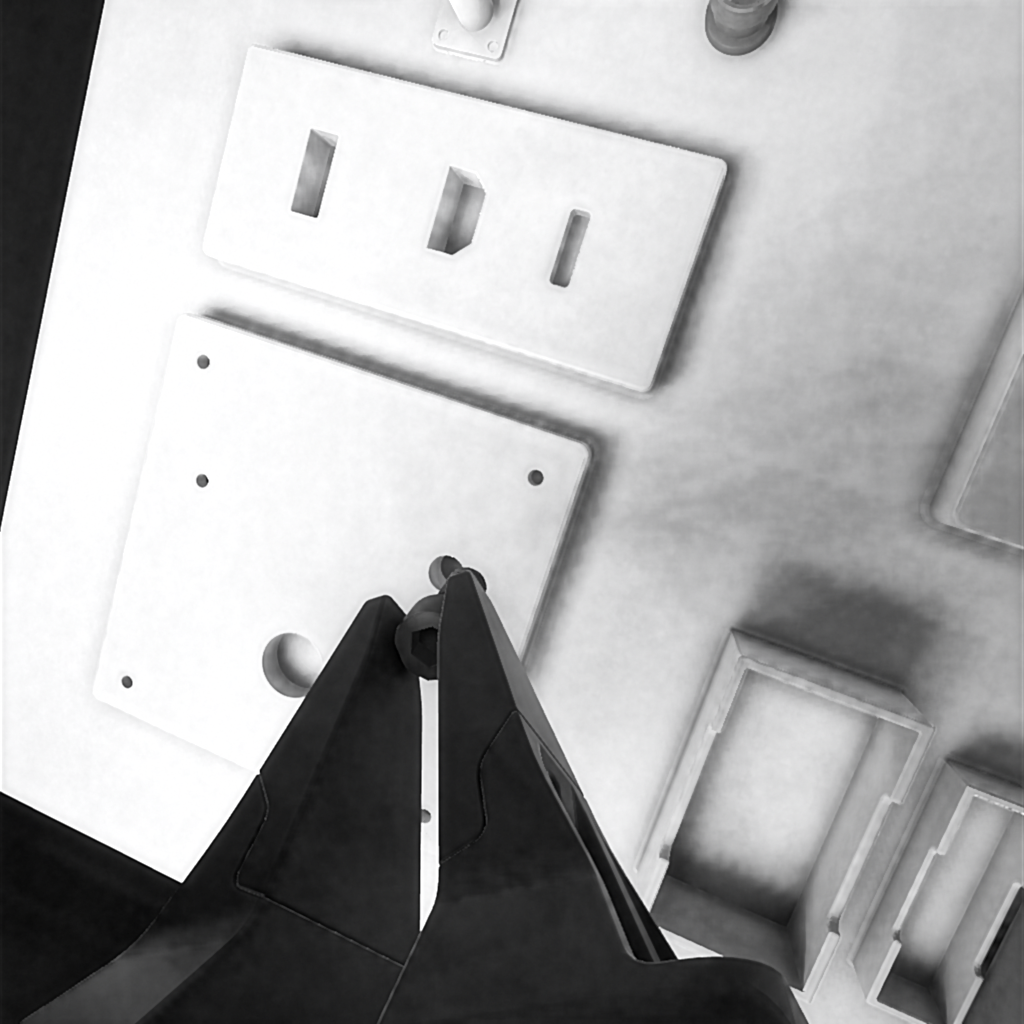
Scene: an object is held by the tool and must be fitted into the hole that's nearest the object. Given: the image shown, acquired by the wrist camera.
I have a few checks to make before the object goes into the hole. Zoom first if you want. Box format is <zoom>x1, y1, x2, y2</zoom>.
<zoom>390, 470, 610, 690</zoom>
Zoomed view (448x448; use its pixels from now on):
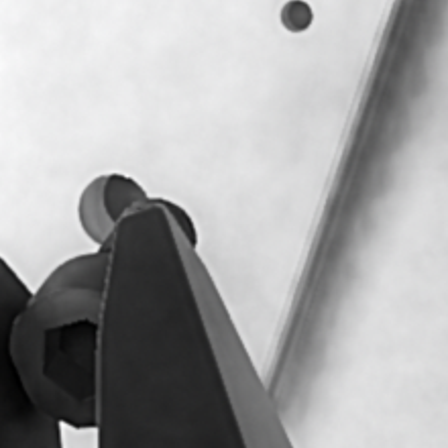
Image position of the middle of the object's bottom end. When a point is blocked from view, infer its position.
(157, 234)
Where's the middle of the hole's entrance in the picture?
(114, 211)
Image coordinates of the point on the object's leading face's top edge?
(155, 195)
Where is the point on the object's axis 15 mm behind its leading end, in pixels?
(122, 294)
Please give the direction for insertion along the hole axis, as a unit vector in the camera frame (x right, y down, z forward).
[0.22, -0.10, 0.97]
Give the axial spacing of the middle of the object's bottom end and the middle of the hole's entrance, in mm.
22.4
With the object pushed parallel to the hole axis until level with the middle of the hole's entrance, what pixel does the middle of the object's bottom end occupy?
(211, 195)
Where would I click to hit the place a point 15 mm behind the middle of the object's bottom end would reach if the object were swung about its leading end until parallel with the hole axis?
(111, 267)
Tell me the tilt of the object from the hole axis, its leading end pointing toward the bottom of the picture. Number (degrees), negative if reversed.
-10
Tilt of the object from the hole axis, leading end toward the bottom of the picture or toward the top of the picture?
Up
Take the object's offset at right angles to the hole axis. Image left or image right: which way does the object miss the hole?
Image right
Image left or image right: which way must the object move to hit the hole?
Image left
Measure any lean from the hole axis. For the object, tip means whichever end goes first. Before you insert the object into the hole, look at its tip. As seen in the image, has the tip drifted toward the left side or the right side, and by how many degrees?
The left side, 4 degrees
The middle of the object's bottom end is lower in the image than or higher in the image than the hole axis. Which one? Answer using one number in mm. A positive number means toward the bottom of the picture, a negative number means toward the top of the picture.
-2.4
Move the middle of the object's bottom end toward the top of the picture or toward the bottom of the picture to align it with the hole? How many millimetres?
2.4 mm down
